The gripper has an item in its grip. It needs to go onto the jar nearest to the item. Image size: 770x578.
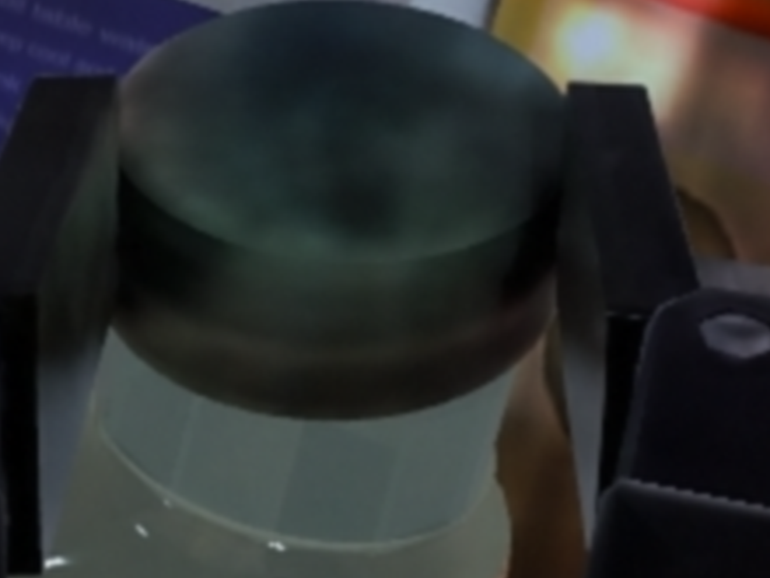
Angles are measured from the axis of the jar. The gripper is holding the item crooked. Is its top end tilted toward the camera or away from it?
toward
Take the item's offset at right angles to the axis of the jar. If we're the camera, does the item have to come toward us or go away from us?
away from us
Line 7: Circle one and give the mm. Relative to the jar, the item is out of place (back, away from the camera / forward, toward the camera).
Forward, toward the camera, 2.3 mm
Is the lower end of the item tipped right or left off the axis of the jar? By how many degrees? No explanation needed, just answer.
9° right
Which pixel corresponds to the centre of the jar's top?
(323, 307)
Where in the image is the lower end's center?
(332, 256)
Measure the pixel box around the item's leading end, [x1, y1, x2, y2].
[94, 128, 562, 422]
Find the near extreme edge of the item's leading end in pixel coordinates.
(296, 421)
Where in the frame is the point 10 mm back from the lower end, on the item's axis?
(340, 164)
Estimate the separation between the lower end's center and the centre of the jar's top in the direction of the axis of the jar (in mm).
6.2
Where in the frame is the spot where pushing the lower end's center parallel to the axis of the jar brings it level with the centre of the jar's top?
(315, 317)
